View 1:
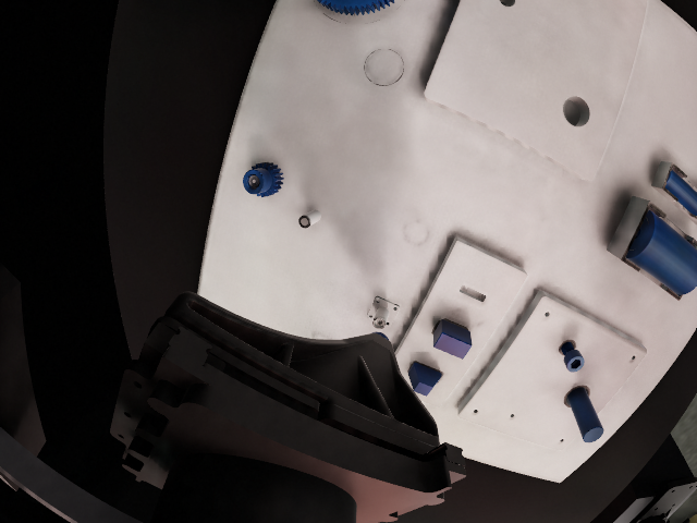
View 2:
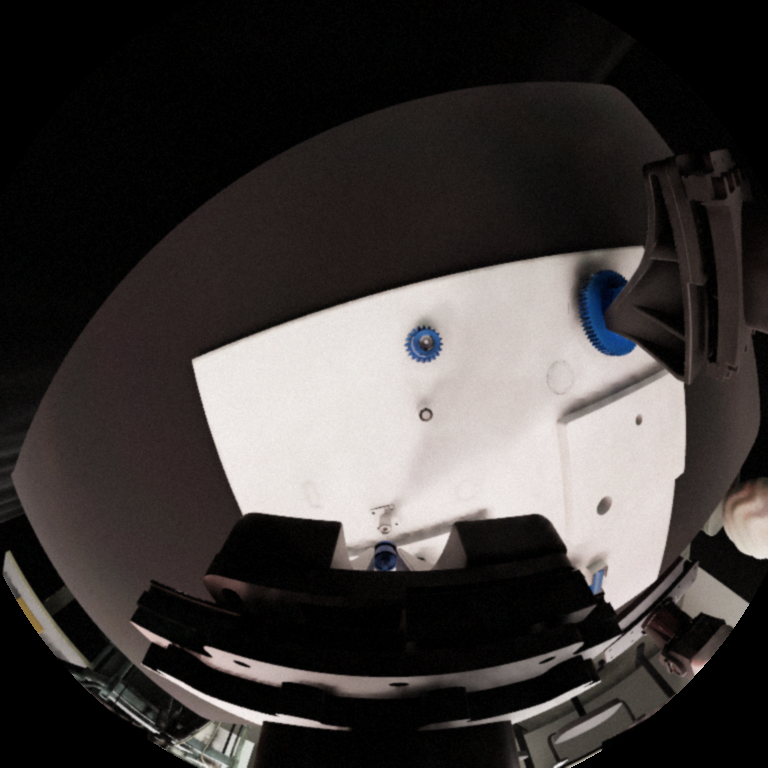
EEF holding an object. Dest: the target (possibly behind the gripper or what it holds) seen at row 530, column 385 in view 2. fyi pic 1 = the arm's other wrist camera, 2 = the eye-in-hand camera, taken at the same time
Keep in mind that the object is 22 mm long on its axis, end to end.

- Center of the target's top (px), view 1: (379, 323)
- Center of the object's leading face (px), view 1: (378, 342)
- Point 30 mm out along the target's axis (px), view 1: (370, 350)
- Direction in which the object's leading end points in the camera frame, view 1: [0.40, -0.17, 0.90]
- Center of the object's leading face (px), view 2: (384, 551)
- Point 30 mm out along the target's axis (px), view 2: (386, 558)
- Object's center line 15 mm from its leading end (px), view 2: (385, 562)
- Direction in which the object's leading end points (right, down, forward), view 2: [-0.01, 0.15, 0.99]
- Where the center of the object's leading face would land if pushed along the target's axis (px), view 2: (384, 535)
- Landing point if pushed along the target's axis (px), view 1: (383, 327)
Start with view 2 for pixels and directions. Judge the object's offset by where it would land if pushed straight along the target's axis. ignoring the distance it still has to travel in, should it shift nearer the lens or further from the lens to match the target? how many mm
nearer the lens, 4 mm
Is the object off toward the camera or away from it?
away
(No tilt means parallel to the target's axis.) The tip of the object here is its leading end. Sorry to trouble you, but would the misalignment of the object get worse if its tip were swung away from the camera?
Yes
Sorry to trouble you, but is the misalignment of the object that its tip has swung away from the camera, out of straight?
Yes
